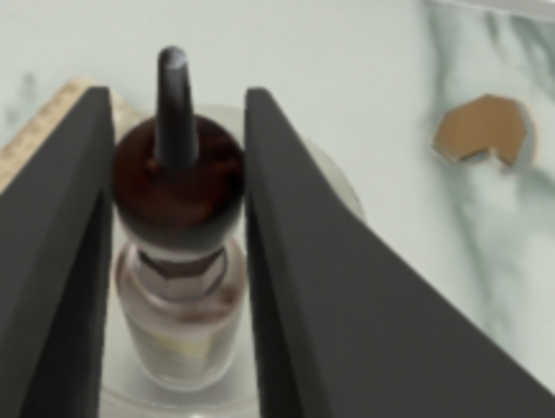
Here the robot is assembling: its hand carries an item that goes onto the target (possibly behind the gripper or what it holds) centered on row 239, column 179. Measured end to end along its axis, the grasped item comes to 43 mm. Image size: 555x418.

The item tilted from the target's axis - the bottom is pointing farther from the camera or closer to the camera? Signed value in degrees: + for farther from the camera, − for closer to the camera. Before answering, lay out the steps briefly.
Bottom at [179, 207]
30 mm back along its center line: [174, 112]
If it were straight, that would be at [174, 108]
The difference has a component of 3.3 px closer to the camera
At about 6.43 px/mm, that's 3.3 / 6.43 = 0.5 mm
Its tail end leans asin(0.5 / 30) = 1° that way, so its bottom points farther from the camera
Answer: 1

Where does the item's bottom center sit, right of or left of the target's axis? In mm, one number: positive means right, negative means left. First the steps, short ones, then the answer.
Bottom at [179, 207], target at [179, 239]
Gap along the axis ≈ 9.8 mm
Pushed straight on, it lands at [181, 230]
Its miss has a component of 2.0 px right
Scale that way ≈ 5.76 px/mm
Offset = 2.0 / 5.76 = 0.3 mm
Answer: 0.3

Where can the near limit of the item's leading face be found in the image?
[183, 265]

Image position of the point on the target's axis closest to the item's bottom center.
[178, 215]
